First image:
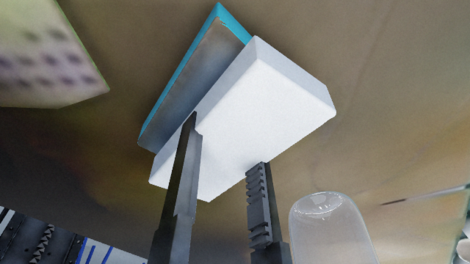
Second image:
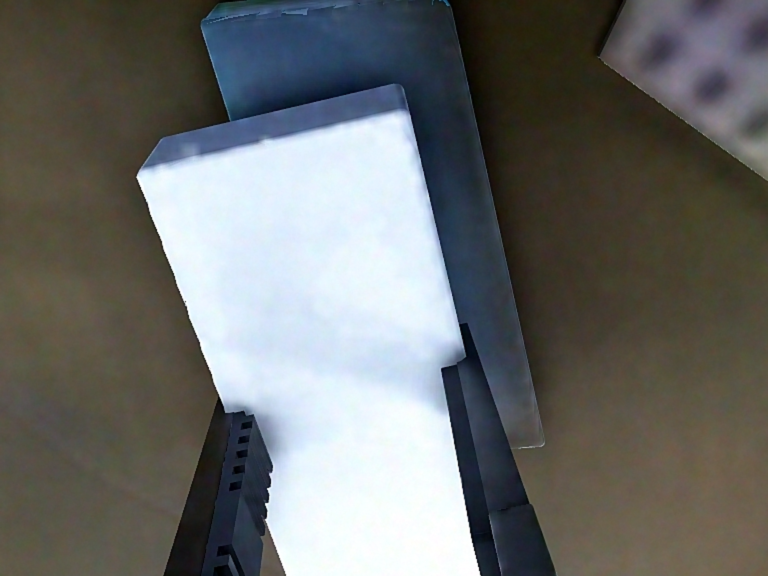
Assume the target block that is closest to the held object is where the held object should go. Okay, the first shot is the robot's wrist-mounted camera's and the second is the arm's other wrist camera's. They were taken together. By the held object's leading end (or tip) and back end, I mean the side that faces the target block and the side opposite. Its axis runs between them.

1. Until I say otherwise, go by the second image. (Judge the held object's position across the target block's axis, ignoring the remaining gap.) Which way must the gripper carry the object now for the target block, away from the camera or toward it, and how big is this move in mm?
Toward the camera, 15 mm.
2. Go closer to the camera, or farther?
Closer.
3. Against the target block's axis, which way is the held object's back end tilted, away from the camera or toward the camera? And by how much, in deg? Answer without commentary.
toward, 1°
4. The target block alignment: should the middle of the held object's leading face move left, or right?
right
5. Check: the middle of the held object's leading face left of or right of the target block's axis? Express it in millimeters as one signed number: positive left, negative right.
+10
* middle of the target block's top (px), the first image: (198, 116)
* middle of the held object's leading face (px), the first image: (227, 128)
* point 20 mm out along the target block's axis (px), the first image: (195, 140)
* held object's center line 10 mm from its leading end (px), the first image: (227, 141)
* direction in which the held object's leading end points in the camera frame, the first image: [-0.01, -0.75, 0.67]
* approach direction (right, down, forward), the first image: [-0.01, -0.73, 0.68]
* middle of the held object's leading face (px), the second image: (350, 360)
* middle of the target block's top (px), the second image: (393, 263)
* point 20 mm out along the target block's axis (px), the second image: (399, 309)
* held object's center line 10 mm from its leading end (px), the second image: (350, 387)
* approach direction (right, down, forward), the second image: [-0.04, -0.46, 0.89]
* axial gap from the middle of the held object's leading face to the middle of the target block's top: 13 mm
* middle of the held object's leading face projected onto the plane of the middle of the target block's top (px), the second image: (349, 327)
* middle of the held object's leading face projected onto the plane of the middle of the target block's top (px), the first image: (227, 112)
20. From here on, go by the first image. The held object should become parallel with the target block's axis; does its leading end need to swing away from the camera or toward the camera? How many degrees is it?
away, 1°
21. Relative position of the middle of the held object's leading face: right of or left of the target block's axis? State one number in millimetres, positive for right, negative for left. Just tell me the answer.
+17
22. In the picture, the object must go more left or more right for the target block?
More left
